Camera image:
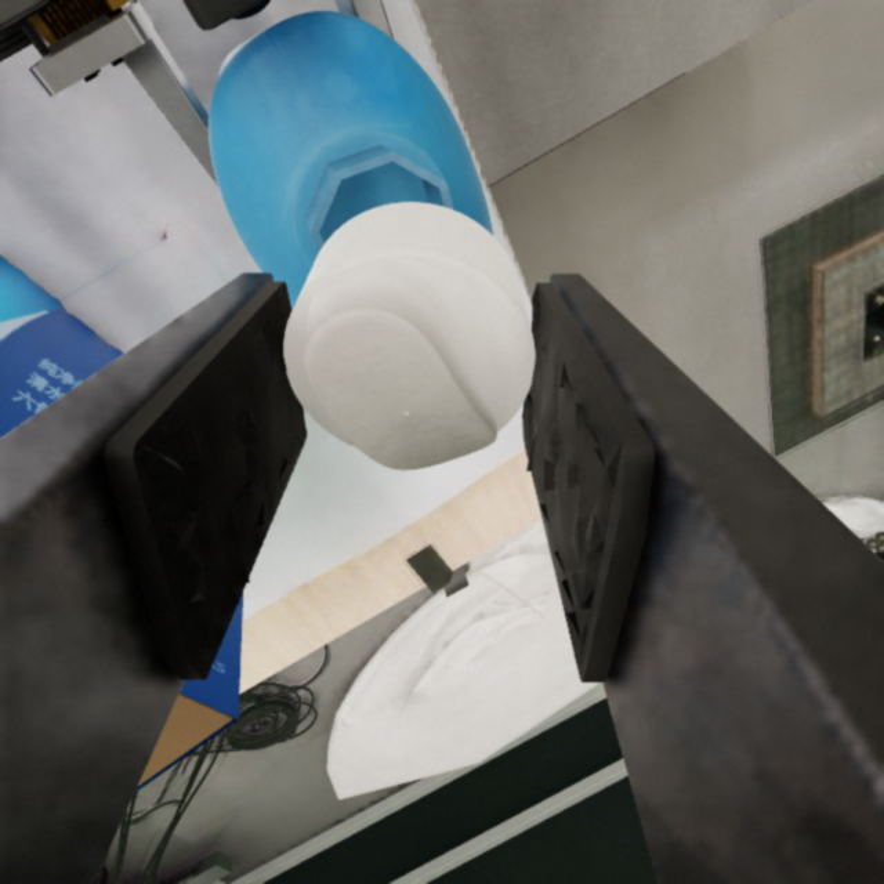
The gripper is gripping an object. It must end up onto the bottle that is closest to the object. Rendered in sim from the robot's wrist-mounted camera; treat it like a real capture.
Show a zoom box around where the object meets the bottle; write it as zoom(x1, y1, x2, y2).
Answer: zoom(150, 20, 600, 470)
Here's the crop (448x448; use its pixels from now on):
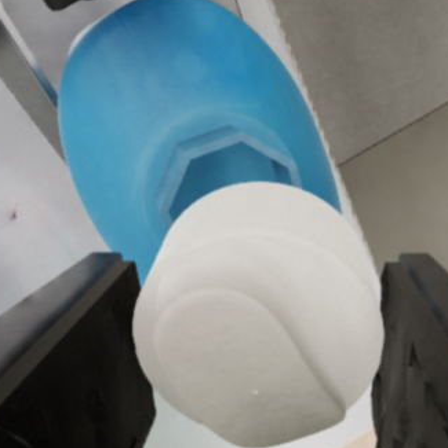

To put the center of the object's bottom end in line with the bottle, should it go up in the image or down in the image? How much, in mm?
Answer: Up, 5.8 mm

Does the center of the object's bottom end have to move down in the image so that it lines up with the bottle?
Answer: No

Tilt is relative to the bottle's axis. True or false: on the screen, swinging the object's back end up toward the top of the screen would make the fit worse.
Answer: False

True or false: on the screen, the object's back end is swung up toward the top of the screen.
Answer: False

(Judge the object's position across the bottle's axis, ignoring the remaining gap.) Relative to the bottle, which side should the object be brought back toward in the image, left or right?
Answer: Right

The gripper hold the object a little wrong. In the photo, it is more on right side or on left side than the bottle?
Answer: Left side

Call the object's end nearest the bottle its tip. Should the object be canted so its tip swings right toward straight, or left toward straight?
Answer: Left

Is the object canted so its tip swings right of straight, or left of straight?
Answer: Right
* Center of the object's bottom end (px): [263, 289]
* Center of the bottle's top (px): [237, 215]
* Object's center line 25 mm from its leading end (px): [255, 395]
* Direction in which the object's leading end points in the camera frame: [0.01, -0.67, 0.74]
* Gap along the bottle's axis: 22.3 mm
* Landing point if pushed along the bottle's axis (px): [235, 249]
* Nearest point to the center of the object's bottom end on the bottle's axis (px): [267, 249]
